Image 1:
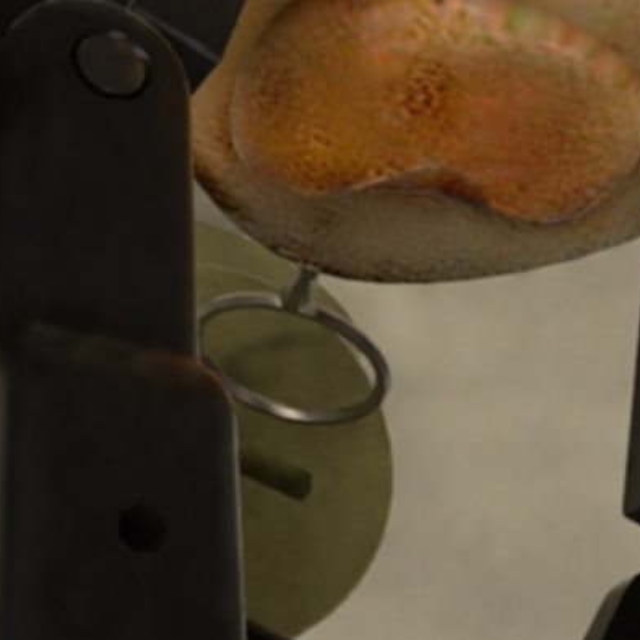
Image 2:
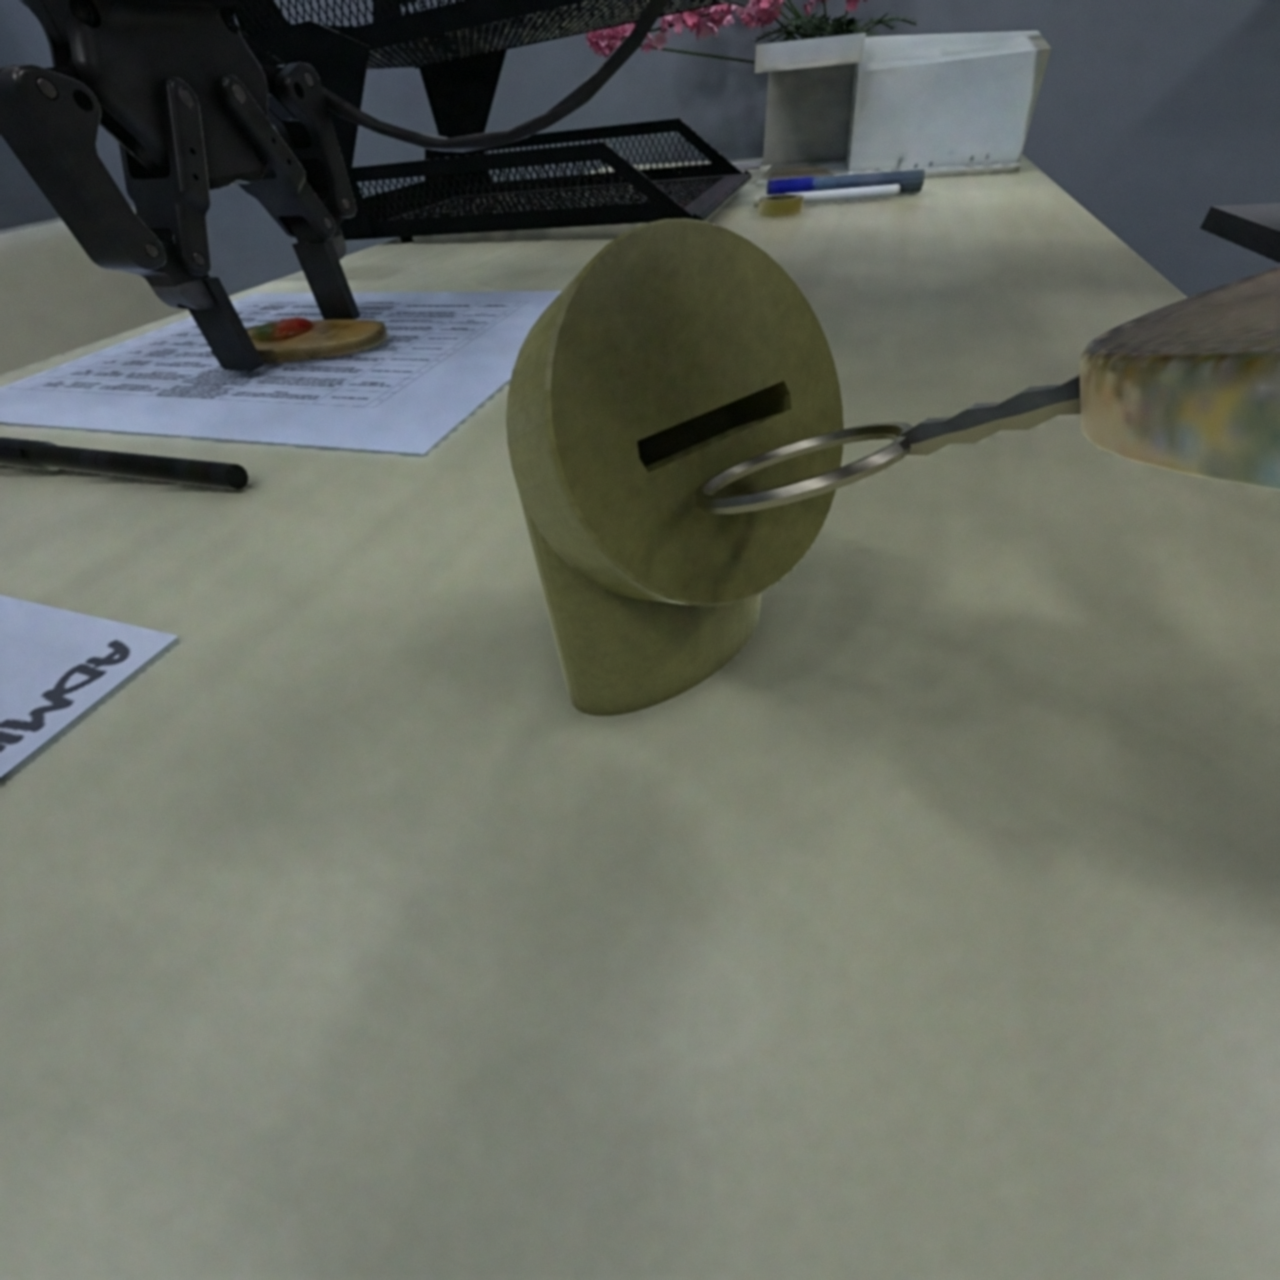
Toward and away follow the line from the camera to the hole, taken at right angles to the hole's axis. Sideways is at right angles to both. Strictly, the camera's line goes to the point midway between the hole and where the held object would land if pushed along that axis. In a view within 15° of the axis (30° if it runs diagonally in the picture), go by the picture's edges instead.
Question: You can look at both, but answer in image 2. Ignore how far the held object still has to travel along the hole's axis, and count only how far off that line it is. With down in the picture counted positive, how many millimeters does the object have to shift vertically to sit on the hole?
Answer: -7 mm

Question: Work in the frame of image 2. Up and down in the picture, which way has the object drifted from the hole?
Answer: Down

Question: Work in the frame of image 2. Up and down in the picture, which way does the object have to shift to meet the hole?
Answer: Up

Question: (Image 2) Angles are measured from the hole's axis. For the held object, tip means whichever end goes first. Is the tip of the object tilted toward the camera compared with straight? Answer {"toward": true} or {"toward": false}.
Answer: {"toward": false}

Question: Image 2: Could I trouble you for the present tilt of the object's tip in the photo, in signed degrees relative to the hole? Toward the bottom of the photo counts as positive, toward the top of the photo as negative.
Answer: -4°

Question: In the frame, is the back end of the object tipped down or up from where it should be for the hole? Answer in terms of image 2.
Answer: down
